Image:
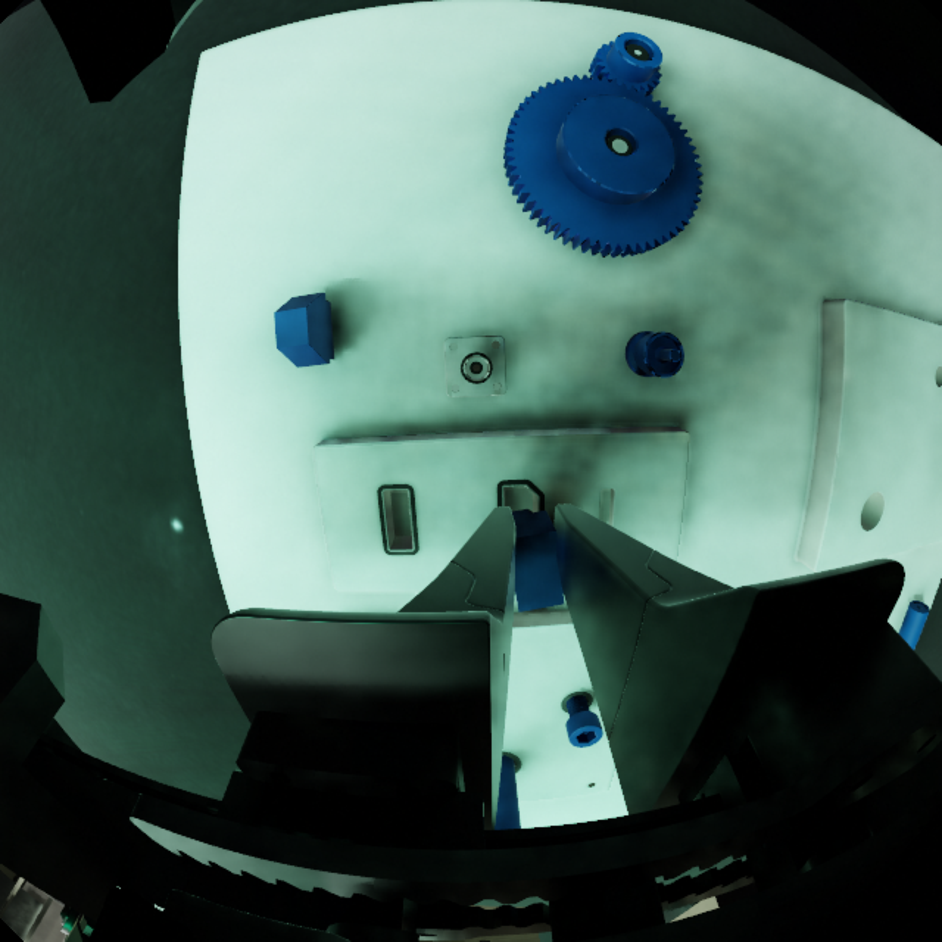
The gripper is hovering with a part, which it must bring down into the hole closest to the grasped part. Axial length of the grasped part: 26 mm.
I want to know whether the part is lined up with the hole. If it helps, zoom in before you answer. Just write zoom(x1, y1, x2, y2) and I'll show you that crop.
zoom(460, 450, 630, 620)
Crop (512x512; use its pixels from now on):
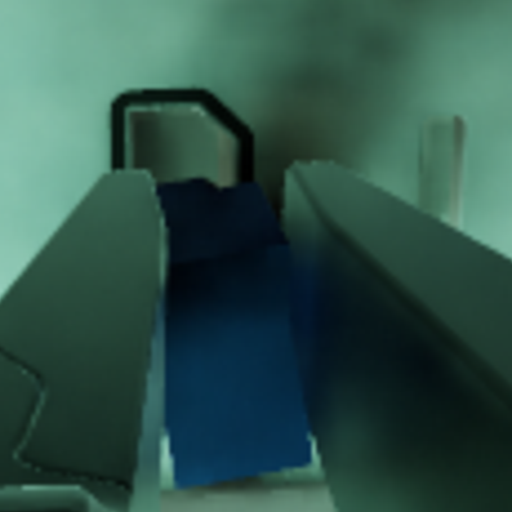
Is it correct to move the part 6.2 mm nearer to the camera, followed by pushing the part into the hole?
Yes. It's already straight, so go ahead.
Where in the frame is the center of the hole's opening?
[182, 197]
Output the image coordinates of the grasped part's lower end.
[195, 256]
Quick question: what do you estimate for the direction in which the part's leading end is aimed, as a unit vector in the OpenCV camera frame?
[0.00, -0.23, 0.97]
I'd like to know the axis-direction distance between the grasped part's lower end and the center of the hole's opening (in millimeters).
0.8
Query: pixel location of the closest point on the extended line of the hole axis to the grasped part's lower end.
[183, 200]
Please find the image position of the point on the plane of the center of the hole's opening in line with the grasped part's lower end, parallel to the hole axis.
[195, 253]
